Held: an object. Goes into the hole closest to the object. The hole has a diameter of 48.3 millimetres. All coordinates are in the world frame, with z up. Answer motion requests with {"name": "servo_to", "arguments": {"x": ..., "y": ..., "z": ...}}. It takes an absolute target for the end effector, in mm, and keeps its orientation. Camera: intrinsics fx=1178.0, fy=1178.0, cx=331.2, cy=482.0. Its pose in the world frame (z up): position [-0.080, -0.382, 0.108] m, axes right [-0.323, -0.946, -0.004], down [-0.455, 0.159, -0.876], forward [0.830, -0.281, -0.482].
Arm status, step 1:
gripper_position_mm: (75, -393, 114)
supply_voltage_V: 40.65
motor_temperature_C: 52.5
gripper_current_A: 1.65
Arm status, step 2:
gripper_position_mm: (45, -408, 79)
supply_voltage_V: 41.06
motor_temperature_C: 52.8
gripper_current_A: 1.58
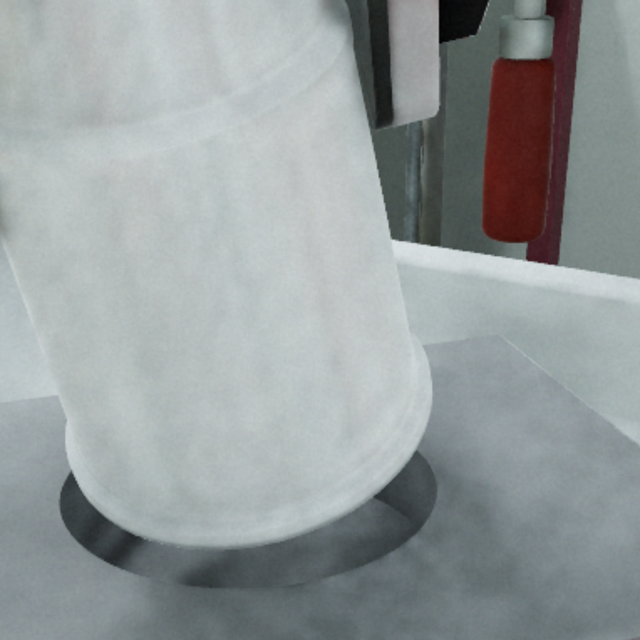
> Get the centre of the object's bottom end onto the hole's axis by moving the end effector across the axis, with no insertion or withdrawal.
{"name": "servo_to", "arguments": {"x": 46, "y": -408, "z": 79}}

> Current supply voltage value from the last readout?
41.06 V
